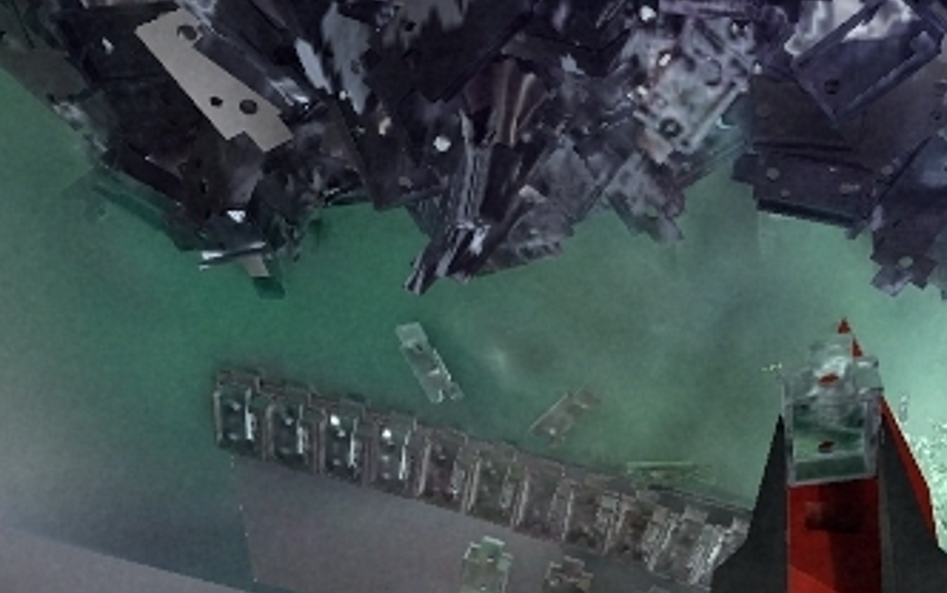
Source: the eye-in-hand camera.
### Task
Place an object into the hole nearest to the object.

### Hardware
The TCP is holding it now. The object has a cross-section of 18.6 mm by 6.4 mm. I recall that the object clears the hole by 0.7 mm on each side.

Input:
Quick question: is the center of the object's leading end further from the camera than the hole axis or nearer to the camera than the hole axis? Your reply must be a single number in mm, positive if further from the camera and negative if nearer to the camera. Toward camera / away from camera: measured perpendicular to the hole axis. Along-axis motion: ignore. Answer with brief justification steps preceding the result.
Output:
Leading end at (828, 469), hole at (852, 518)
Gap along the axis ≈ 8.9 mm
Pushed straight in, it lands at (827, 498)
Its miss has a component of 17.7 px further from the camera
Scale that way ≈ 3.57 px/mm
Offset = 17.7 / 3.57 = 5.0 mm
Answer: +5.0
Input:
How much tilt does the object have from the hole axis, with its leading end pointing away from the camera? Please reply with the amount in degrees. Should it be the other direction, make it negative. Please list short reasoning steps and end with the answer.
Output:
If it were straight, the object would be seen about 45° from end-on
It's seen about 34° from end-on
Its back end leans 45 - 34 = 11° nearer to the camera, so its leading end points further from the camera
Answer: +11
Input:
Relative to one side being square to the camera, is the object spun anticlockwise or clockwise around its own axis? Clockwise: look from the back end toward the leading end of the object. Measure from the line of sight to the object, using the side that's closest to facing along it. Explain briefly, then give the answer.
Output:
Across its leading end, its midline runs from (785, 474) to (870, 464)
Square to the camera, that would run from (785, 466) to (872, 471)
So it's rolled about 12° anticlockwise
Answer: Anticlockwise
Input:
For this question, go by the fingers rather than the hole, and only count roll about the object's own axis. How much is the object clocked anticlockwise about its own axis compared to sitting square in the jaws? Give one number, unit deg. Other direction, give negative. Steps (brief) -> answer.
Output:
Across its leading end, its midline runs from (785, 474) to (870, 464)
Square in the fingers, that would run from (785, 469) to (871, 469)
So it's rolled about 7° anticlockwise
Answer: +7
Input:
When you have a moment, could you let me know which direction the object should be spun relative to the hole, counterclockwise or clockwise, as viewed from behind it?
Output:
Clockwise
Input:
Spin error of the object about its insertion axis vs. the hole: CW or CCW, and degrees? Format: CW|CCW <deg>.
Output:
CCW 10
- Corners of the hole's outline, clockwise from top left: (805, 501), (897, 506), (901, 535), (804, 530)
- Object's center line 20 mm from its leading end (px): (830, 410)
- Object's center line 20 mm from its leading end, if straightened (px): (831, 397)
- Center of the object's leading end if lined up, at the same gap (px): (853, 489)
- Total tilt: 10 degrees
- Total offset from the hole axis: 7.5 mm
